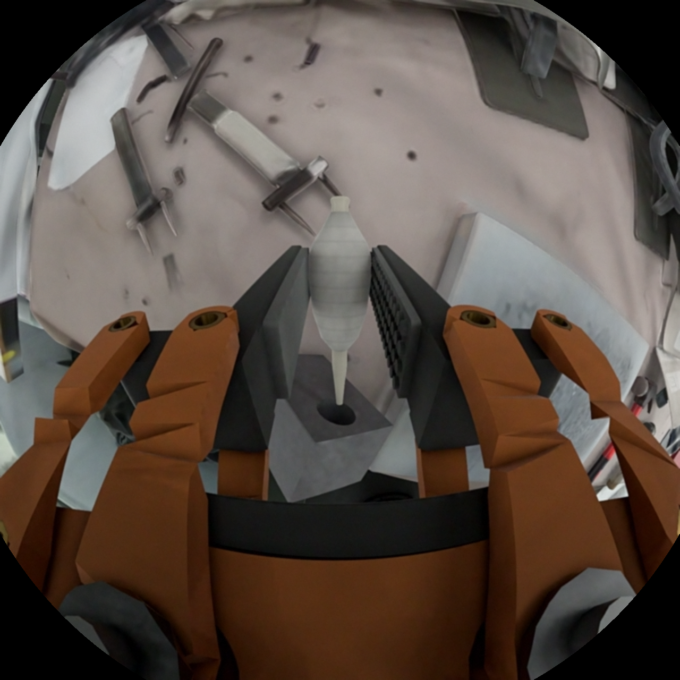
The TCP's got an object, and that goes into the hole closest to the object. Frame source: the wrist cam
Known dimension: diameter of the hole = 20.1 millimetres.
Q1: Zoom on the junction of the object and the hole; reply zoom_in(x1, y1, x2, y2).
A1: zoom_in(260, 220, 500, 460)
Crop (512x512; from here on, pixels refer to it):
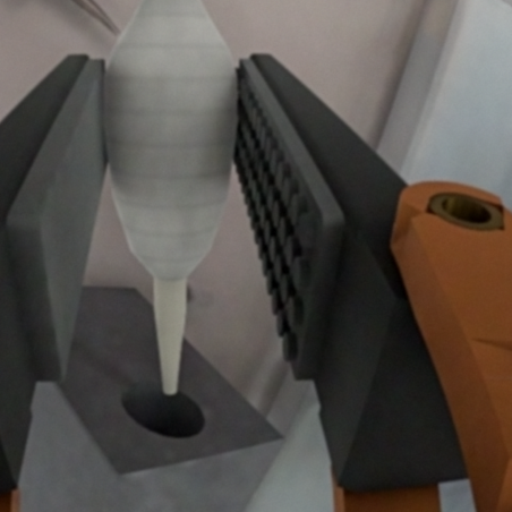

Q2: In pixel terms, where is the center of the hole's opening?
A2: (163, 408)

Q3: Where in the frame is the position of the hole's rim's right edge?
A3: (204, 426)

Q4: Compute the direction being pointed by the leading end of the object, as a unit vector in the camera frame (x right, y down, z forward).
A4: [0.00, 0.93, 0.36]

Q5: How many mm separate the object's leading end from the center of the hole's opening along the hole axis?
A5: 4 mm

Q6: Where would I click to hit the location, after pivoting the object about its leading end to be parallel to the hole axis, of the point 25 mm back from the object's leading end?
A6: (211, 294)

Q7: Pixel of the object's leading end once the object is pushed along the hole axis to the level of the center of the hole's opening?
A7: (163, 406)

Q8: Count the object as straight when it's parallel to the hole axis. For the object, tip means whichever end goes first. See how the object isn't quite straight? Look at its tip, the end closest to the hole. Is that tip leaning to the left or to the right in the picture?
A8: Right

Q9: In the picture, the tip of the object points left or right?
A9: right

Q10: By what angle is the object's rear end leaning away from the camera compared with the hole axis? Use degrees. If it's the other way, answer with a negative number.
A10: -5

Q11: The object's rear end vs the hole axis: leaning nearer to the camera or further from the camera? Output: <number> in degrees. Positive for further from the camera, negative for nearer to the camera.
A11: -5

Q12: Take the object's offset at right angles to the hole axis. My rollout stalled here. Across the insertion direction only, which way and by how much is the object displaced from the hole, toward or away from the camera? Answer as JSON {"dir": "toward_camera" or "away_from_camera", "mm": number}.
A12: {"dir": "away_from_camera", "mm": 1}
